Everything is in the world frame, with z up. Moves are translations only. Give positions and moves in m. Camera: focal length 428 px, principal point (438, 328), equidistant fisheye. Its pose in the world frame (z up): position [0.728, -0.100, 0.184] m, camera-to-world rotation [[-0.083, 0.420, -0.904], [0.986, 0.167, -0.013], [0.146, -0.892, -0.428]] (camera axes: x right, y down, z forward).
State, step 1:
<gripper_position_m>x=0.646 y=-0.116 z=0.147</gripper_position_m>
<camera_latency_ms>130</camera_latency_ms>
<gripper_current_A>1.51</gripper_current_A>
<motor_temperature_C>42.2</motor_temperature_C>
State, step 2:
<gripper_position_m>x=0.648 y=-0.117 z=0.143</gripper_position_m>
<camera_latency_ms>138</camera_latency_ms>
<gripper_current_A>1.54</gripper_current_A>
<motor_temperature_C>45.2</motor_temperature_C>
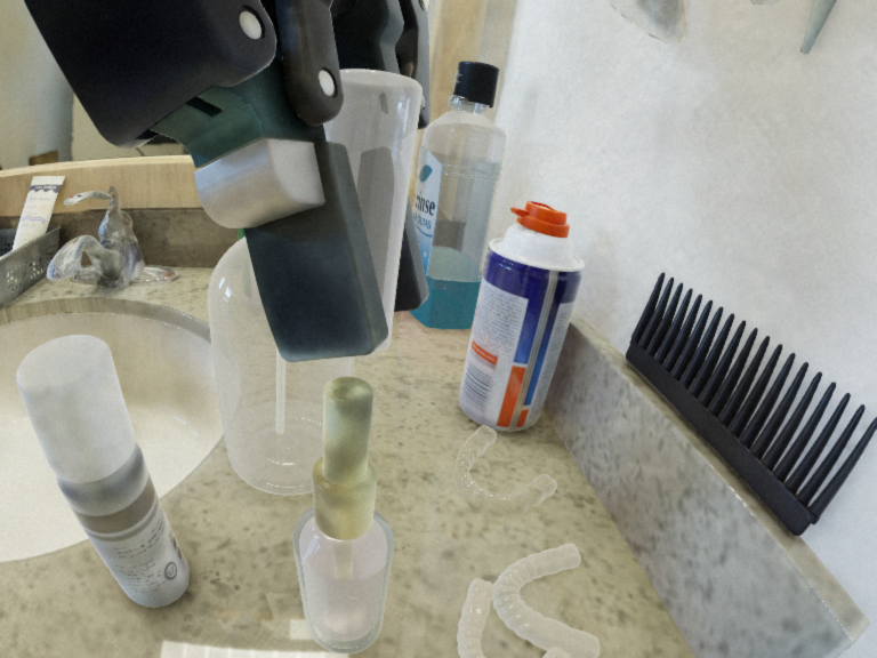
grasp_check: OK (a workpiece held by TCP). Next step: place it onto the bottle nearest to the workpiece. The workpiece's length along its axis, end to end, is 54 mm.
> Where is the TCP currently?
x=0.648 y=-0.117 z=0.143
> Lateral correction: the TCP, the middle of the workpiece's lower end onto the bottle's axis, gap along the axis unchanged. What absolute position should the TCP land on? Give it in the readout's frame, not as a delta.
x=0.648 y=-0.115 z=0.143
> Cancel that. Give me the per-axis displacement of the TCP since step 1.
x=0.002 y=-0.001 z=-0.004
